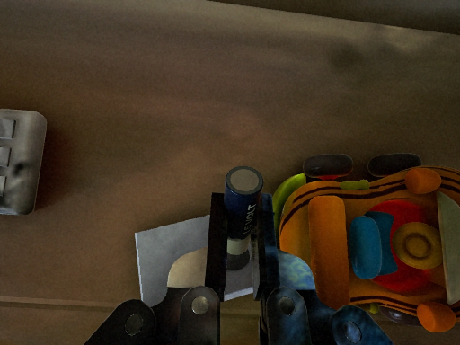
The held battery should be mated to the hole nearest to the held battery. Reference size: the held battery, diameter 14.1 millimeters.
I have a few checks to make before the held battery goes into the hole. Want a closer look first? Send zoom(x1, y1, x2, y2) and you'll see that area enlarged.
zoom(130, 160, 280, 310)
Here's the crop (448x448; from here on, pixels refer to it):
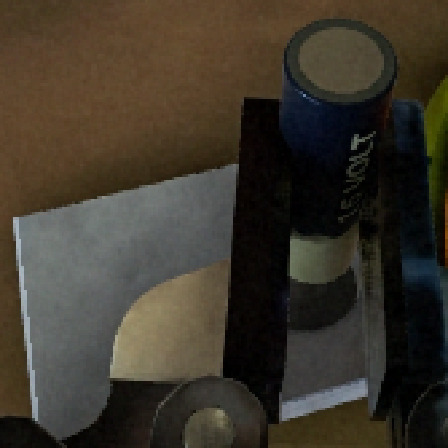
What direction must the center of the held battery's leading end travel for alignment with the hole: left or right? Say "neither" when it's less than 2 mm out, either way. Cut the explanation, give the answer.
neither
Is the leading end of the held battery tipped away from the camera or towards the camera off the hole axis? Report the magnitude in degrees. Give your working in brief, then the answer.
If it were straight, the held battery would be seen about 17° from end-on
It's seen about 26° from end-on
Its back end leans 26 - 17 = 9° away from the camera, so its leading end points towards the camera
Answer: Towards, 9 degrees
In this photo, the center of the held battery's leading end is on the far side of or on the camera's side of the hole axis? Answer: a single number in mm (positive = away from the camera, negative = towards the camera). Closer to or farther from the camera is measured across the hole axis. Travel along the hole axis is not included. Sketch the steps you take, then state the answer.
Leading end at [313, 247], hole at [305, 271]
Gap along the axis ≈ 2.8 mm
Pushed straight in, it lands at [312, 252]
Its miss has a component of 19.3 px away from the camera
Scale that way ≈ 5.84 px/mm
Offset = 19.3 / 5.84 = 3.3 mm
Answer: 3.3
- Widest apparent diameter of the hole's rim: 117 px
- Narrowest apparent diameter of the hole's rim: 115 px
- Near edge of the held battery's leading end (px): [307, 286]
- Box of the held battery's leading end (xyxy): [272, 210, 354, 287]
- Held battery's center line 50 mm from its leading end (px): [340, 61]
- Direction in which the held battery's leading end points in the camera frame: [-0.05, 0.65, 0.76]
